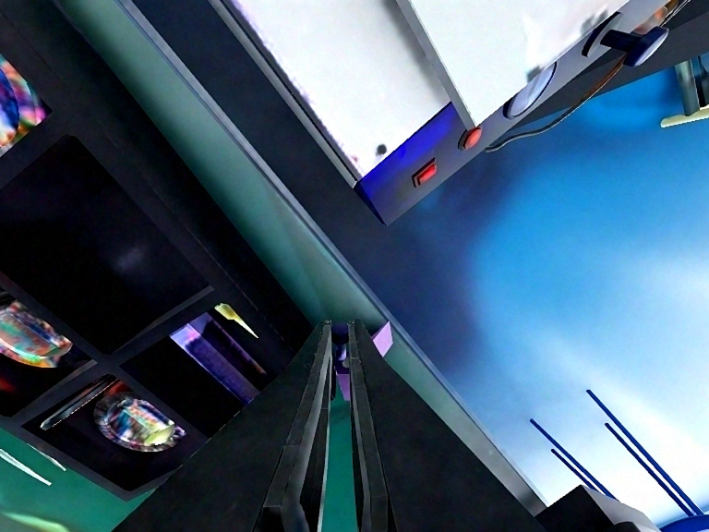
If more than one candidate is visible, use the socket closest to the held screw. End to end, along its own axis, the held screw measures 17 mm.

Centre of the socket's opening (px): [348, 362]
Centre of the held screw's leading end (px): [340, 357]
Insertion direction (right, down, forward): [0.19, 0.93, 0.32]
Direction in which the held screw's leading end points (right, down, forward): [0.00, 0.93, 0.38]
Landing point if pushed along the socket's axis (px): [341, 360]
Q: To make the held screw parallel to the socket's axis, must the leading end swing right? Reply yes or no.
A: Yes
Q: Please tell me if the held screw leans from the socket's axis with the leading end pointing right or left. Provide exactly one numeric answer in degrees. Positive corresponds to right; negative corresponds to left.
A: -10
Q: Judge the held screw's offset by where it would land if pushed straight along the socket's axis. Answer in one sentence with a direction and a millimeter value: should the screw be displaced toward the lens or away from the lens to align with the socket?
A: It should be displaced 2 mm toward the lens.
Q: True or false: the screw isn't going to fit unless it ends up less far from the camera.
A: True
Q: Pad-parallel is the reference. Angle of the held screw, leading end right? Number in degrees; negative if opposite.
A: 0
